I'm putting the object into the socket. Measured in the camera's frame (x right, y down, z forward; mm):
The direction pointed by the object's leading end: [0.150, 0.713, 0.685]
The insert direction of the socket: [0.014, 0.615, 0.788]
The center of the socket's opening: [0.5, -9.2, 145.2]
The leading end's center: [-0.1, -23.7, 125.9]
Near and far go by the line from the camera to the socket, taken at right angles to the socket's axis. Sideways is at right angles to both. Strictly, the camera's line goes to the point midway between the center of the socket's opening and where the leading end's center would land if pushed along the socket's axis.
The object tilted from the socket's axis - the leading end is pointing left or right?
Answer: Right

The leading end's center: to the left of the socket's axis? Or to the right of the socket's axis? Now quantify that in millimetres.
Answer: 0 mm

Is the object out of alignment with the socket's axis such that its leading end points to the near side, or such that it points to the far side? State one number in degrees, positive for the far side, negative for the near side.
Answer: -8

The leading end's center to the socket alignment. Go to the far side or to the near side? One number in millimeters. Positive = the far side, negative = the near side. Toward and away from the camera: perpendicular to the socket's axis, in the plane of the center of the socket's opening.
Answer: 0
